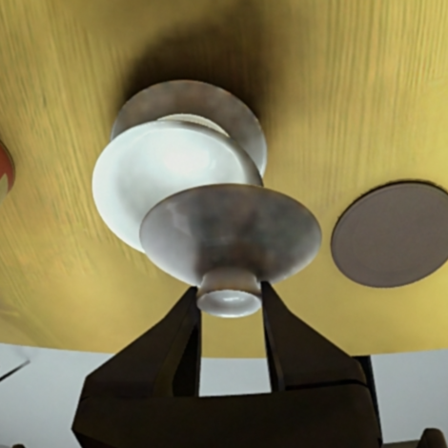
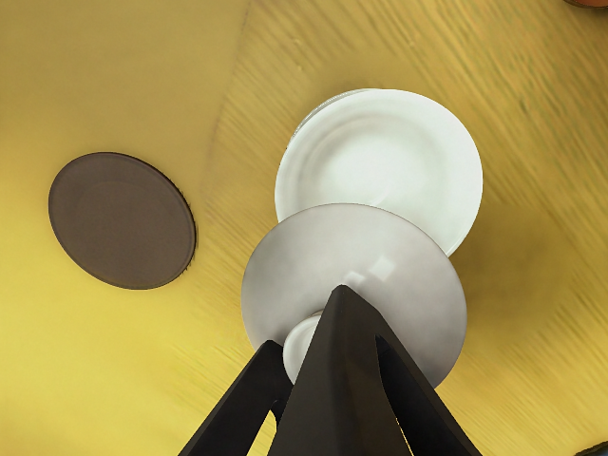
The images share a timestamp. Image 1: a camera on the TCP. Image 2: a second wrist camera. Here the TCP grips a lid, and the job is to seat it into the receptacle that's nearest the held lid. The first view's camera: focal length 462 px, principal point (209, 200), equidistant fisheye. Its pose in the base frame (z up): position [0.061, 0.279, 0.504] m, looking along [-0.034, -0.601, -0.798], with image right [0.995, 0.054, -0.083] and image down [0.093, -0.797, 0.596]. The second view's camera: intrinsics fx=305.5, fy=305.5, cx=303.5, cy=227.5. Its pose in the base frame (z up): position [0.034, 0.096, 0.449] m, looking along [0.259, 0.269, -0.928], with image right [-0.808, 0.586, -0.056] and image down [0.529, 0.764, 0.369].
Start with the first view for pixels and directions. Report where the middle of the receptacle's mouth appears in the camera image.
(177, 198)
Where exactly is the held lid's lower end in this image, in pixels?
(230, 241)
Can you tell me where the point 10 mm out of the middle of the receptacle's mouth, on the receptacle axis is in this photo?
(174, 210)
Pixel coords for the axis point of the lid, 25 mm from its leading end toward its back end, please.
(229, 295)
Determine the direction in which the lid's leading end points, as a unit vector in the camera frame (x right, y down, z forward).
[0.04, -0.78, 0.62]
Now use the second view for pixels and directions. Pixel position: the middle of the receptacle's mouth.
(375, 201)
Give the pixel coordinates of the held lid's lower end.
(344, 312)
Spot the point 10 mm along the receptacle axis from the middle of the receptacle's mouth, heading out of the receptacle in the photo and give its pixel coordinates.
(379, 208)
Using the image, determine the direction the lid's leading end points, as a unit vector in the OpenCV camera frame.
[0.24, -0.19, 0.95]
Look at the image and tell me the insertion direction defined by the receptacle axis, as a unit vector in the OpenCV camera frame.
[0.06, -0.37, 0.93]
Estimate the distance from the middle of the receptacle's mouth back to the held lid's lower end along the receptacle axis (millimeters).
42.2 mm
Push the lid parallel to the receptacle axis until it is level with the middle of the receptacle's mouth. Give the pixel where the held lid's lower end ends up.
(338, 255)
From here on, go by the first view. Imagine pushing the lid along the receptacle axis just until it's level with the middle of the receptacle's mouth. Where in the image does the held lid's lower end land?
(234, 182)
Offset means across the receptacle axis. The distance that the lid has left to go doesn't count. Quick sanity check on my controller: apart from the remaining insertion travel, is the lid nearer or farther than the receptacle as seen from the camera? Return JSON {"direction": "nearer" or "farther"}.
{"direction": "nearer"}
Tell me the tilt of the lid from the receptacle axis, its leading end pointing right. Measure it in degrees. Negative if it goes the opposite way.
-4.0
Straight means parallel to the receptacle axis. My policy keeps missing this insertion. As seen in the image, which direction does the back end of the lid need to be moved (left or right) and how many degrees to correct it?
Left, 4.0 degrees
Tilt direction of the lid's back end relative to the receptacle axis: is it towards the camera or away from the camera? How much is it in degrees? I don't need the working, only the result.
away, 14.4°
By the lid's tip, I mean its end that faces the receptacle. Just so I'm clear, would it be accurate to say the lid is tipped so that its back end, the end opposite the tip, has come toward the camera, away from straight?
No
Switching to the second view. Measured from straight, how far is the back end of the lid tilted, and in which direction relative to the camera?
13.0°, toward the camera
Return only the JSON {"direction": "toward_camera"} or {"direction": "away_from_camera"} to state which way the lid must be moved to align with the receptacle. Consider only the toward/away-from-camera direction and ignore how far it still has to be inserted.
{"direction": "toward_camera"}
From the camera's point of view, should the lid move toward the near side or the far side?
Toward the near side.
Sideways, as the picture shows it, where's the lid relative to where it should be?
Too far left
